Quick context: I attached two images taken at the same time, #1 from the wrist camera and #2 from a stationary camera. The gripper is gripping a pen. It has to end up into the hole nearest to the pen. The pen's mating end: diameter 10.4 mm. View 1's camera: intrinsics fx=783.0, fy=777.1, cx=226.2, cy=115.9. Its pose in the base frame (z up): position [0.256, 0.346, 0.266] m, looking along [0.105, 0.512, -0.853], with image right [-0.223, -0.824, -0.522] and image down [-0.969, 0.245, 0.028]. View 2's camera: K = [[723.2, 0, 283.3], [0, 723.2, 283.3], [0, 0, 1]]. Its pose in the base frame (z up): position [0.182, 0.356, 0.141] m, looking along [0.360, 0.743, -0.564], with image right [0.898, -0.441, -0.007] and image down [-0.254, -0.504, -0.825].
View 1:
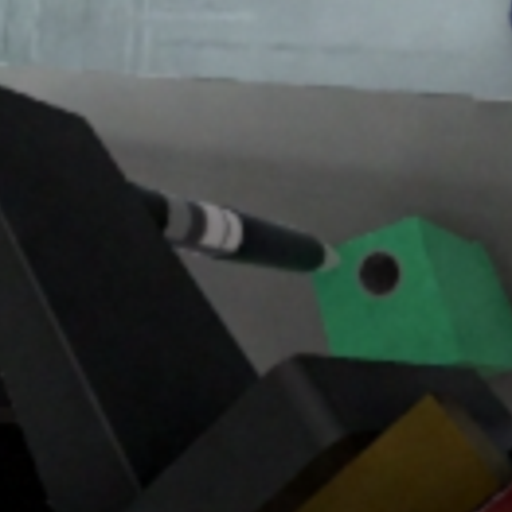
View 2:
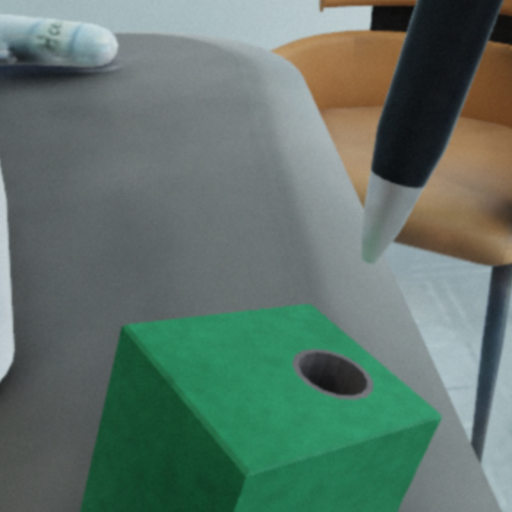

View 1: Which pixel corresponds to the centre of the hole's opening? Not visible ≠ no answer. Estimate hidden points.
(379, 273)
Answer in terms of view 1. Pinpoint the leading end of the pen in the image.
(336, 260)
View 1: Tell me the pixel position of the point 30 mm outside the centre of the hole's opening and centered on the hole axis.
(328, 257)
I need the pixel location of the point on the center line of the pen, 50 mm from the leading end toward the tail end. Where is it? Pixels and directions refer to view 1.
(228, 234)
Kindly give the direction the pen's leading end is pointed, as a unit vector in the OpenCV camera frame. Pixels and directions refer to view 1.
[0.56, 0.25, 0.79]
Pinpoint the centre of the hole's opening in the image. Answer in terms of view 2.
(333, 373)
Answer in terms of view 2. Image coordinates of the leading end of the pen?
(368, 260)
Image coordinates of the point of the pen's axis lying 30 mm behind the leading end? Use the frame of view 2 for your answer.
(435, 67)
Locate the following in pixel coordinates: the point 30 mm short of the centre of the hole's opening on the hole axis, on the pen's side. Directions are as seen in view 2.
(397, 204)
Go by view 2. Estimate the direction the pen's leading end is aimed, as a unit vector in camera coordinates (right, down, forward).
[-0.25, 0.86, 0.44]
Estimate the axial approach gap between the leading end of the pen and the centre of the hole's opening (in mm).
19 mm
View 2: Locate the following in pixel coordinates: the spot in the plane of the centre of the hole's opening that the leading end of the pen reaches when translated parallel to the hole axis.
(330, 362)
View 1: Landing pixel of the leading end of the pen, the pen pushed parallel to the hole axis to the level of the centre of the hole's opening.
(368, 270)
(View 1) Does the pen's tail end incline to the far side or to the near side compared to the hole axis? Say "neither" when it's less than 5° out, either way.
neither
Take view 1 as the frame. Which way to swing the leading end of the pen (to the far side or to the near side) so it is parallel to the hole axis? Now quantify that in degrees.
near side, 1°
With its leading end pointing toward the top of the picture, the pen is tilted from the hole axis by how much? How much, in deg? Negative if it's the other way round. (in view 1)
2
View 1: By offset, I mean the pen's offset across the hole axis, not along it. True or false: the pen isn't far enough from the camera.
False
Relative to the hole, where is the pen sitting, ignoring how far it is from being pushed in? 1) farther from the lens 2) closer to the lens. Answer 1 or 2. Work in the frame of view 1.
1
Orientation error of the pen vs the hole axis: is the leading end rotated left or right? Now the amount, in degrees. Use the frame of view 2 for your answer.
right, 1°
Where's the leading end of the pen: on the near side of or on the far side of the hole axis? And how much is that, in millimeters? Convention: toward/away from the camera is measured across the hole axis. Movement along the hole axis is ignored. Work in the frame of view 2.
far side, 3 mm
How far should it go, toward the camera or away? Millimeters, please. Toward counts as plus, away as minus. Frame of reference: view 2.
+3 mm
